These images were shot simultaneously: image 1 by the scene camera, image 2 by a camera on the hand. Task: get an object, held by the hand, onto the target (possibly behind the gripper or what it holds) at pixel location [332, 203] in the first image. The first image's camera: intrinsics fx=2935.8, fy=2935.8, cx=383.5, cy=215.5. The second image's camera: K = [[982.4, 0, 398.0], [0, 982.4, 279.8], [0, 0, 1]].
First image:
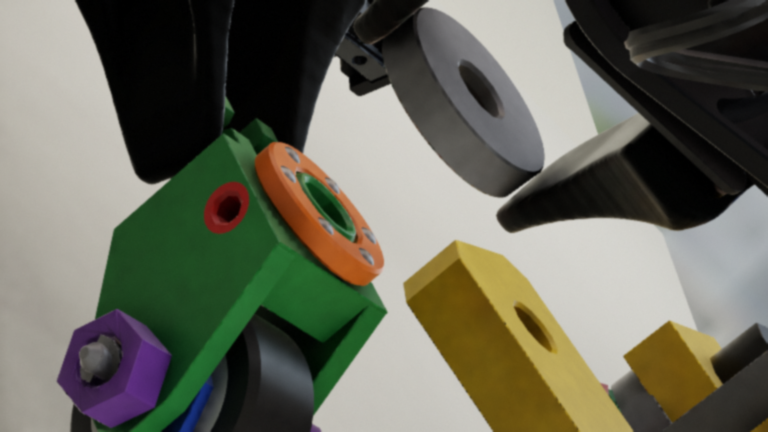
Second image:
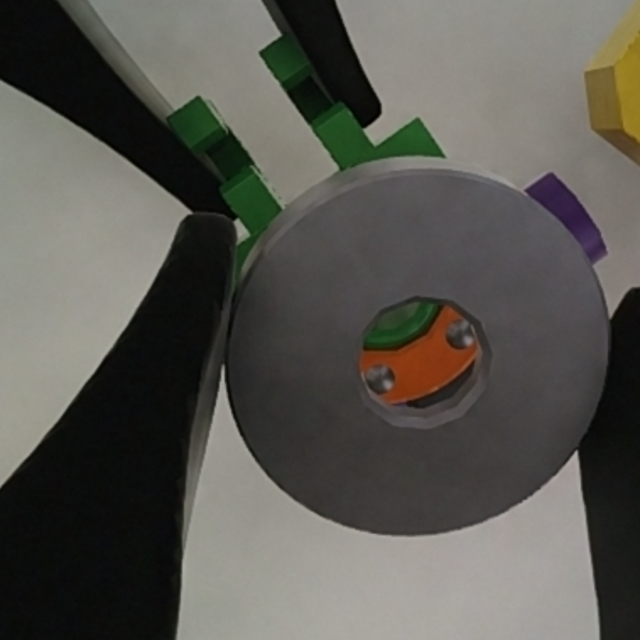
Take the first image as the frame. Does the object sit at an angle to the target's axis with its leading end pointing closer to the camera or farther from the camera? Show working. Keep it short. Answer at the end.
If it were straight, the object would be seen about 79° from end-on
It's seen about 71° from end-on
Its back end leans 79 - 71 = 8° closer to the camera, so its leading end points farther from the camera
So: farther

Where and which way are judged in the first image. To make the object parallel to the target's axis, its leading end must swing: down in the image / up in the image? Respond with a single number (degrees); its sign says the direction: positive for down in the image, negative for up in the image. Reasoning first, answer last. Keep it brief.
Leading end at [446, 114]
10 mm back along its center line: [479, 90]
If it were straight, that would be at [479, 87]
The difference has a component of 2.7 px down in the image
At about 4.34 px/mm, that's 2.7 / 4.34 = 0.6 mm
Its back end leans asin(0.6 / 10) = 3° that way, so its leading end points up in the image
So: 3

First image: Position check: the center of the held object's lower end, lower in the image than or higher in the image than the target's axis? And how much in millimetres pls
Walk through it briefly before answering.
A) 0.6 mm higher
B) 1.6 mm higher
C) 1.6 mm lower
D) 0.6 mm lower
Leading end at [446, 114], target at [332, 203]
Gap along the axis ≈ 34.7 mm
Pushed straight on, it lands at [335, 209]
Its miss has a component of 7.0 px down in the image
Scale that way ≈ 4.26 px/mm
Offset = 7.0 / 4.26 = 1.6 mm
So: C

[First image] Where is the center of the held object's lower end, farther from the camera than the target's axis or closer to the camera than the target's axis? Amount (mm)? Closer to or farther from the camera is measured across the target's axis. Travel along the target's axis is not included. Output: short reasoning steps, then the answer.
Leading end at [446, 114], target at [332, 203]
Gap along the axis ≈ 34.7 mm
Pushed straight on, it lands at [335, 209]
Its miss has a component of 1.4 px closer to the camera
Scale that way ≈ 1.0 px/mm
Offset = 1.4 / 1.0 = 1.4 mm
So: closer, 1.4 mm

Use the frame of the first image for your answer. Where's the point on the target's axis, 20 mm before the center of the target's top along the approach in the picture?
[395, 149]

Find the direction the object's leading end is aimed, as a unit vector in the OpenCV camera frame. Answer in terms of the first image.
[-0.75, 0.55, 0.35]

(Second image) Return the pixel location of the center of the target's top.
[382, 287]

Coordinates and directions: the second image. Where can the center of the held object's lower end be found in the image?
[411, 335]

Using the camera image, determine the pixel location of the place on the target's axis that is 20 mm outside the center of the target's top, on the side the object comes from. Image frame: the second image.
[392, 305]

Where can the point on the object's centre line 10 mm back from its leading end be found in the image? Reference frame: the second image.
[421, 362]

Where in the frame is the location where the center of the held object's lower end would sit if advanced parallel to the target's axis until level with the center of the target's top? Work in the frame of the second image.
[390, 297]

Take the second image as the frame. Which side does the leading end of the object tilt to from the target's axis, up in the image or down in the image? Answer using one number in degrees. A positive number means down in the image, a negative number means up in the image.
-8

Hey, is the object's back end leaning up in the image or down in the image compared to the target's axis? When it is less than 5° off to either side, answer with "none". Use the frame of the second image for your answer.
down
